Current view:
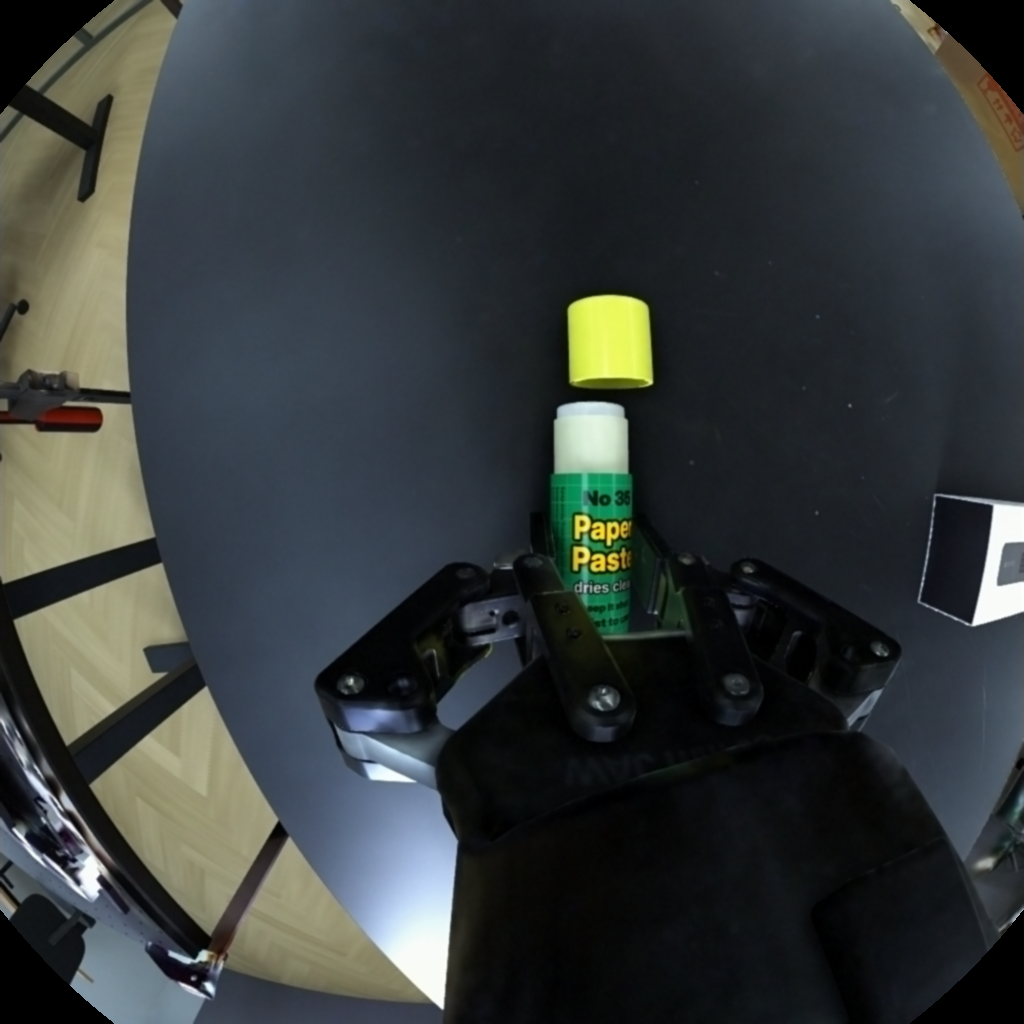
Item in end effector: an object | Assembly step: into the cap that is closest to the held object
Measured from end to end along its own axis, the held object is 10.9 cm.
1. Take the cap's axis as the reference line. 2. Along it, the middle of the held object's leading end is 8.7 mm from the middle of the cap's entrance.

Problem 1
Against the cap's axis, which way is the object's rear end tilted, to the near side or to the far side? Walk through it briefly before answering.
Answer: Leading end at (590, 407)
50 mm back along its center line: (591, 544)
If it were straight, that would be at (591, 541)
The difference has a component of 2.7 px to the near side
At about 0.57 px/mm, that's 2.7 / 0.57 = 4.7 mm
Its rear end leans asin(4.7 / 50) = 5° that way, so its leading end points to the far side
=> Near side
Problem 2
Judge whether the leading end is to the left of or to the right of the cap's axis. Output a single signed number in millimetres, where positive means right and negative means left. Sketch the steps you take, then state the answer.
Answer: Leading end at (590, 407), cap at (611, 383)
Gap along the axis ≈ 8.7 mm
Pushed straight in, it lands at (590, 384)
Its miss has a component of 21.4 px left
Scale that way ≈ 2.72 px/mm
Offset = 21.4 / 2.72 = 7.9 mm
=> -7.9
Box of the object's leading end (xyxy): [557, 401, 624, 413]
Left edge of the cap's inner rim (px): (573, 384)
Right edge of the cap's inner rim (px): (649, 383)
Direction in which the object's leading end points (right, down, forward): [0.00, -1.00, -0.05]
